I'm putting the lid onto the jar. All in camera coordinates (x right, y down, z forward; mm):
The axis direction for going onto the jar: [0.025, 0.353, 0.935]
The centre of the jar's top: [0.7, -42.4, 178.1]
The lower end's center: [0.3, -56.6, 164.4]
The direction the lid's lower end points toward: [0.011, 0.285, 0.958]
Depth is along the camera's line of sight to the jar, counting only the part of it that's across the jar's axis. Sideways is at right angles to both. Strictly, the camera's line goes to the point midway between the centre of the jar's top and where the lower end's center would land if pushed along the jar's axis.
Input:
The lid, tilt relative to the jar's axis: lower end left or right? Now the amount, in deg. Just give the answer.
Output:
Left, 1°
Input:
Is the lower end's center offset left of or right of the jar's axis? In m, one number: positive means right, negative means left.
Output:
0.000
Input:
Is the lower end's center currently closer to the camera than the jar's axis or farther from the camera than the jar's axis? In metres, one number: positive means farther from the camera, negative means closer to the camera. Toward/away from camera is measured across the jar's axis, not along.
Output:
0.008
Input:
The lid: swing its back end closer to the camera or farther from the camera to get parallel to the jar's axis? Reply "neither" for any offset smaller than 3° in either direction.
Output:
Farther
